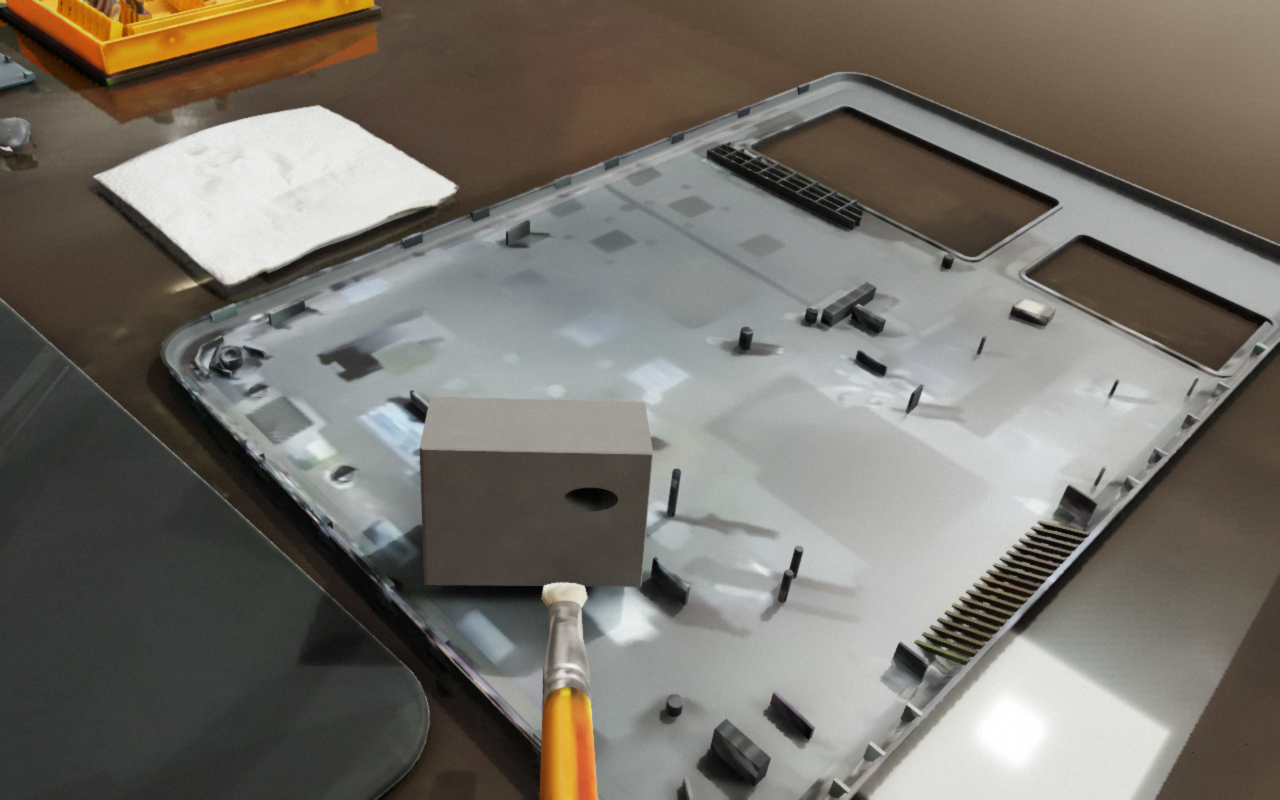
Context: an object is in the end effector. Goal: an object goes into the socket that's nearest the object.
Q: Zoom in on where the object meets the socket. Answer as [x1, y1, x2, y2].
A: [390, 410, 730, 750]
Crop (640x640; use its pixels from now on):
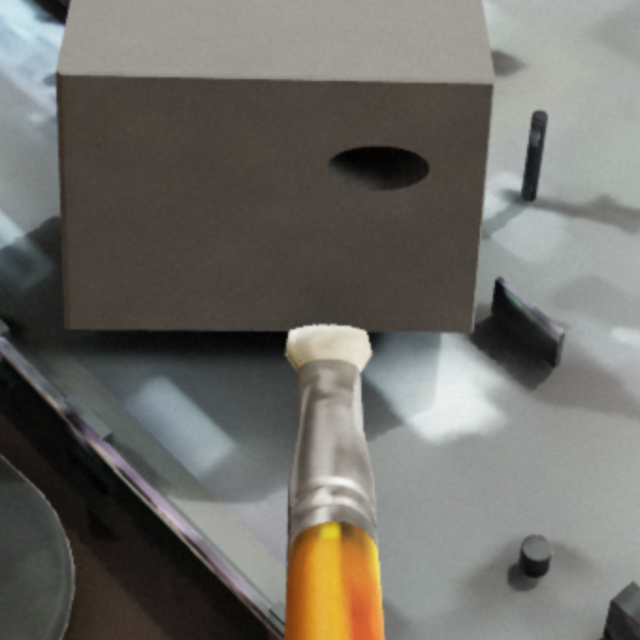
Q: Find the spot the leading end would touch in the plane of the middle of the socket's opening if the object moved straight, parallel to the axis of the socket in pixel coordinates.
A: x=325, y=201
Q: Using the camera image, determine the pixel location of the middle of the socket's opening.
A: x=378, y=168
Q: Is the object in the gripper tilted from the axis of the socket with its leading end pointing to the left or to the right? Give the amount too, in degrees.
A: 0°
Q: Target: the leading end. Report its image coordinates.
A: x=328, y=327
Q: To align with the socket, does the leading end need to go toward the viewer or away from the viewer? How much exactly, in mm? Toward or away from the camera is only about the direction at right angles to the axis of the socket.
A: 4.8 mm toward
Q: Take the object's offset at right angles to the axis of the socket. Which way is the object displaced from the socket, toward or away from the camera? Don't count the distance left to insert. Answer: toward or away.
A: away
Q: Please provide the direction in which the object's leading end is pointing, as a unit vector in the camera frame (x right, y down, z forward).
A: [-0.08, -0.34, 0.94]
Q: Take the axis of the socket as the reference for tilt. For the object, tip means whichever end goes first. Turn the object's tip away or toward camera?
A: toward
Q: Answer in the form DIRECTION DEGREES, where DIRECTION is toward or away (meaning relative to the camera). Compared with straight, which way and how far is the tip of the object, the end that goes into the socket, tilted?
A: away 8
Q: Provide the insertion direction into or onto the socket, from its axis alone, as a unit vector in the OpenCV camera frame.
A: [-0.07, -0.47, 0.88]
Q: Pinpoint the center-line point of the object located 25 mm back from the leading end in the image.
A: x=330, y=447
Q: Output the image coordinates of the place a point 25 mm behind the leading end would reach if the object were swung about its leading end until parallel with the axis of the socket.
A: x=330, y=475
